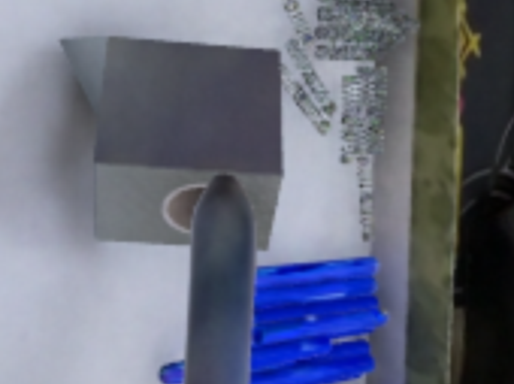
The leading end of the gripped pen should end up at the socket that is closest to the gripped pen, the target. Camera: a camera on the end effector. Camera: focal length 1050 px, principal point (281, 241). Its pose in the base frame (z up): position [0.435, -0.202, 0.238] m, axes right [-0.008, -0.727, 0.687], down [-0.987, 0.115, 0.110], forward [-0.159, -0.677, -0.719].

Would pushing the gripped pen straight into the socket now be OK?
No. Swing the gripped pen's back end 6° away from the camera, pivoting on its leading end. Shift the gripped pen 4.7 mm left and 21.2 mm away from the camera. Then guide it straight in.
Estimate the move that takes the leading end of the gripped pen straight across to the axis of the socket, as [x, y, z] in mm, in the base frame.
[-14.9, -5.5, -14.9]
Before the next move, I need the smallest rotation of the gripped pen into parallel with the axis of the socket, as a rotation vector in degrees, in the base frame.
[0, -4, 4]
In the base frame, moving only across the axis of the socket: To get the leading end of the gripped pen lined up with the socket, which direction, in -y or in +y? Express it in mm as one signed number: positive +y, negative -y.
-5.5
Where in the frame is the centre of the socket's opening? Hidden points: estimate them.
(201, 210)
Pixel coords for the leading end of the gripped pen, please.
(224, 183)
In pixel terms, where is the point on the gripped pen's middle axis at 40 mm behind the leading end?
(220, 340)
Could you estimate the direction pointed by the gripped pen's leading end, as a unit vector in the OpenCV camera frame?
[-0.02, -0.74, 0.67]
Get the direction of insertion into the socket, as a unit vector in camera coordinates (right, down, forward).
[-0.02, -0.81, 0.59]
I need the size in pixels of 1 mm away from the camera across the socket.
2.7
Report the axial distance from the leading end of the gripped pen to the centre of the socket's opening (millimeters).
9.4 mm
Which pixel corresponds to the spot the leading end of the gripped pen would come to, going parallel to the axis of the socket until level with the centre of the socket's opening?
(224, 148)
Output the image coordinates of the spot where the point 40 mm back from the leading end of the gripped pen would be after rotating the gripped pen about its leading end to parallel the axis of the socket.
(221, 352)
